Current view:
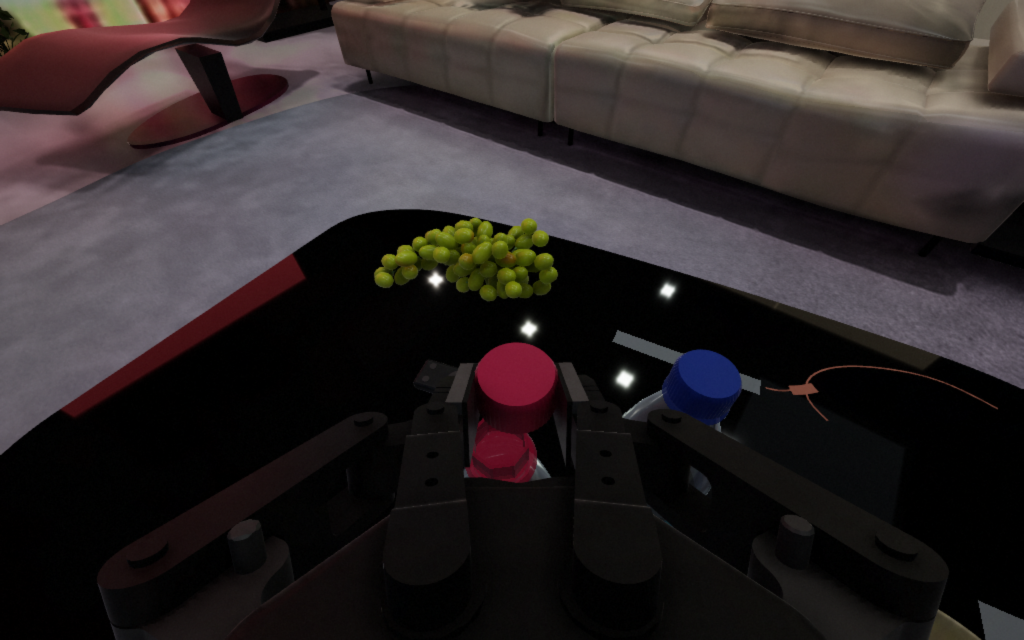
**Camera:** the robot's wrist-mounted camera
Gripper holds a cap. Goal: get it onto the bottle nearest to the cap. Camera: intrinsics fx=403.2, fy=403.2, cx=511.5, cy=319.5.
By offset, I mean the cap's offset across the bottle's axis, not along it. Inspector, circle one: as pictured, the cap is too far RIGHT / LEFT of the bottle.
Right
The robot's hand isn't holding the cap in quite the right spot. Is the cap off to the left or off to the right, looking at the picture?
It's off to the right.
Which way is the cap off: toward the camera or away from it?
Away from the camera, 5.5 mm.
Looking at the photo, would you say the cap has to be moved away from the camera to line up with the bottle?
No
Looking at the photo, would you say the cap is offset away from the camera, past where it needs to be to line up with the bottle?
Yes
